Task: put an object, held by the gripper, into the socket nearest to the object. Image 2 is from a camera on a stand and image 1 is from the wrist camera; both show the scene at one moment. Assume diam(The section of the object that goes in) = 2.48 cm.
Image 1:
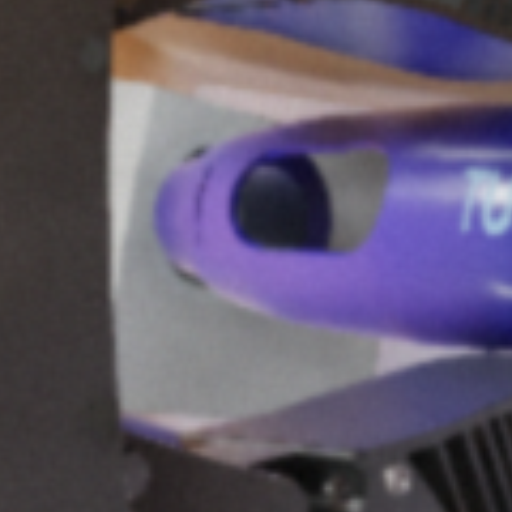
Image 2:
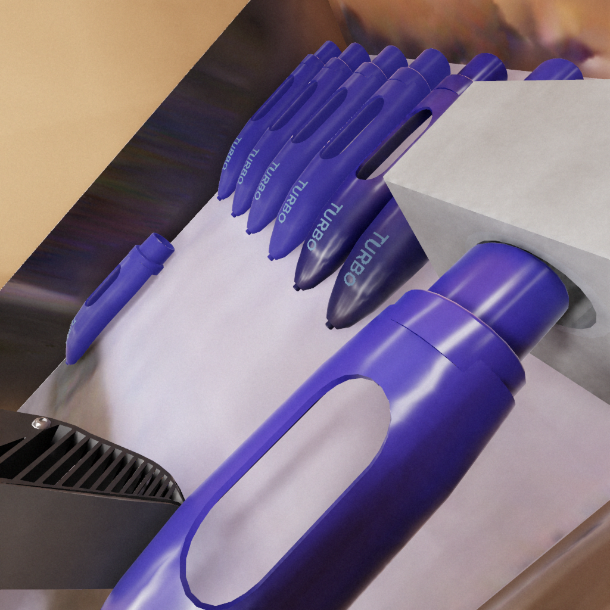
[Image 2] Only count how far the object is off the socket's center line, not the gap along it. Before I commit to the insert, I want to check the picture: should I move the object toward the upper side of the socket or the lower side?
Move it toward the lower side in the picture.
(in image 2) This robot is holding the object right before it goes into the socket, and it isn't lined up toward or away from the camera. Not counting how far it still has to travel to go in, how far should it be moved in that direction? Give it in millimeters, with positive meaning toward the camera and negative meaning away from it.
-4.8 mm
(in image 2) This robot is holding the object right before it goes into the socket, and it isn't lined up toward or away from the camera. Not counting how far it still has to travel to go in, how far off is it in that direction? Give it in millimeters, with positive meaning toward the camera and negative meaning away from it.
+4.8 mm
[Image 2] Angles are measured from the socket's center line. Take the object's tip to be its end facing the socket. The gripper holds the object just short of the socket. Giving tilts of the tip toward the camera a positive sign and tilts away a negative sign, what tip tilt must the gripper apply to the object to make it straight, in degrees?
+8°
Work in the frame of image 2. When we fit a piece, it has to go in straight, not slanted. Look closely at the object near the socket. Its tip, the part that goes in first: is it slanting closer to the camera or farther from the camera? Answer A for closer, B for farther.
B
